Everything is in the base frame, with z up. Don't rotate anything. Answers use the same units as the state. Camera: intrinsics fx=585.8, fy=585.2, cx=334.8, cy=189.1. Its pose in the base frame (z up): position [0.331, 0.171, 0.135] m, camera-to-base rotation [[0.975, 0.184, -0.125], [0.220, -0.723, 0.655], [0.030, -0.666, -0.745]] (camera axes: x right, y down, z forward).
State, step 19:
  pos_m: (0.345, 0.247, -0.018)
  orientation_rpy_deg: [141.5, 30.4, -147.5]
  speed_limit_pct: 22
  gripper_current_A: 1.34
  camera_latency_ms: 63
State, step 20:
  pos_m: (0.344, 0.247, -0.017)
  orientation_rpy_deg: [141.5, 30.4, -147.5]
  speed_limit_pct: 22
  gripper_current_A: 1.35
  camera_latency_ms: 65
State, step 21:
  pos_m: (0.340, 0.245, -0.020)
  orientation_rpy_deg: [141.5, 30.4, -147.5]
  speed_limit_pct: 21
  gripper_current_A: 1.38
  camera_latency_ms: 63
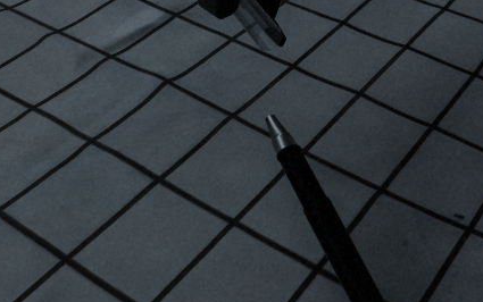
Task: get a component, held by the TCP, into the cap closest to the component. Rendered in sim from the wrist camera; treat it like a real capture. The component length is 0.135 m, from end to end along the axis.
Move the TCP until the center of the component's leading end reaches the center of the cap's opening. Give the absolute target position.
(0.334, 0.267, -0.004)

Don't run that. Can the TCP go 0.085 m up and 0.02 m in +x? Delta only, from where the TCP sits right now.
(0.020, 0.000, 0.085)

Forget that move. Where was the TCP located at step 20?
(0.344, 0.247, -0.017)
